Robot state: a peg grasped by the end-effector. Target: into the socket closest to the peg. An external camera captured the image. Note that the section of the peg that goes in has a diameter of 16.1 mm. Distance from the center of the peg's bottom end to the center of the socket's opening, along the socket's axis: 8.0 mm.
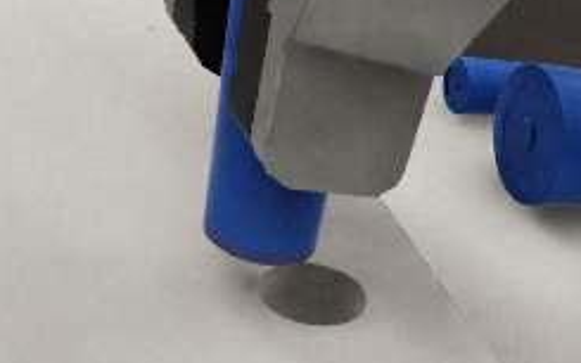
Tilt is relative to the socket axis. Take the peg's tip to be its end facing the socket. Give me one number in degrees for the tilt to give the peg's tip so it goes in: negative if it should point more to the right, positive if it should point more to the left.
-3°
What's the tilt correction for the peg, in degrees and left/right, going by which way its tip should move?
3° right
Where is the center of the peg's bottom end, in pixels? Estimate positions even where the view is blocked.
[260, 237]
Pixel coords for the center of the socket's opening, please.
[313, 292]
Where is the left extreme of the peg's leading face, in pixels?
[202, 224]
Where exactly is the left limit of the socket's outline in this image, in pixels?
[257, 284]
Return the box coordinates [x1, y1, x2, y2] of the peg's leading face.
[202, 208, 315, 268]
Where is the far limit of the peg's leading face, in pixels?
[264, 211]
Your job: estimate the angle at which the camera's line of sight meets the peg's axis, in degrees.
58
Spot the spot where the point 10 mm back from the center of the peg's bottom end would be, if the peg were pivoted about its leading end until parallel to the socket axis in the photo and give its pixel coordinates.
[265, 180]
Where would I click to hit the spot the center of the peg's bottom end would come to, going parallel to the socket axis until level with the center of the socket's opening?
[257, 279]
